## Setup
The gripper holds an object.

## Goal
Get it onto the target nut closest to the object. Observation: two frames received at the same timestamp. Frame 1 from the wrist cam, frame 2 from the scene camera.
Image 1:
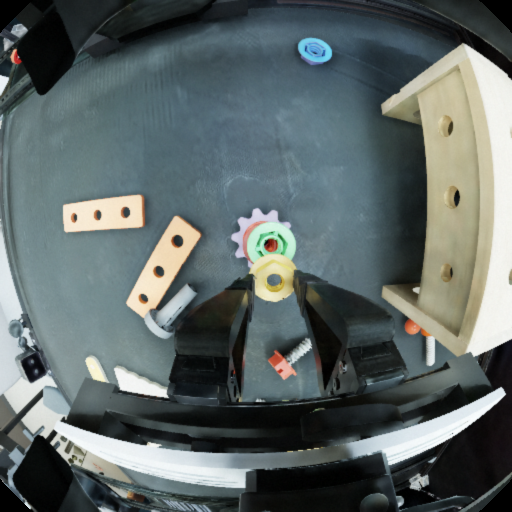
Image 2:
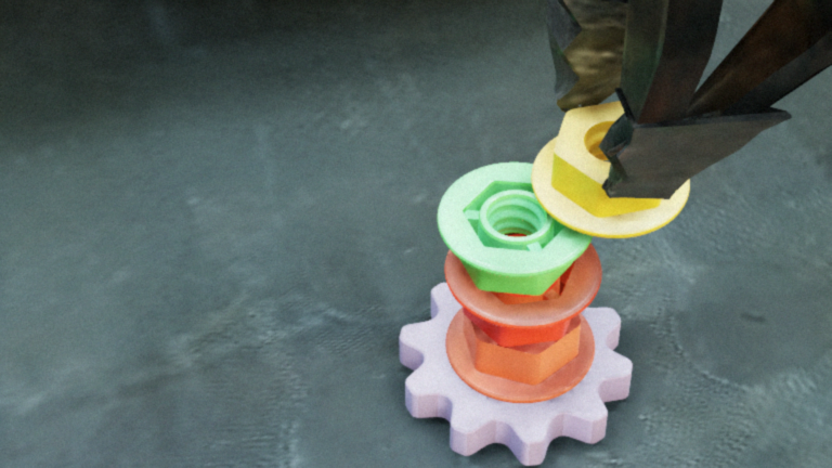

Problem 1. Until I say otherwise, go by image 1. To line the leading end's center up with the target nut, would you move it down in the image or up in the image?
Up
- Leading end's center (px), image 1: (273,277)
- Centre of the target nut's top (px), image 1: (271,246)
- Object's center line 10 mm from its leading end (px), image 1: (274,281)
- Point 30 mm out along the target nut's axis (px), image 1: (275,254)
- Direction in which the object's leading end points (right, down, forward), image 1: [0.01, -0.19, 0.98]
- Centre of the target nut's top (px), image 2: (516,214)
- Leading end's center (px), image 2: (609,183)
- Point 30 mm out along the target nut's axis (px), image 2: (522,111)
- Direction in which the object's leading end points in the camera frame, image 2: [0.01, 0.69, 0.72]
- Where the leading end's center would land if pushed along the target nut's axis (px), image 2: (608,196)
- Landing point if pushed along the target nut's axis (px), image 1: (273,276)
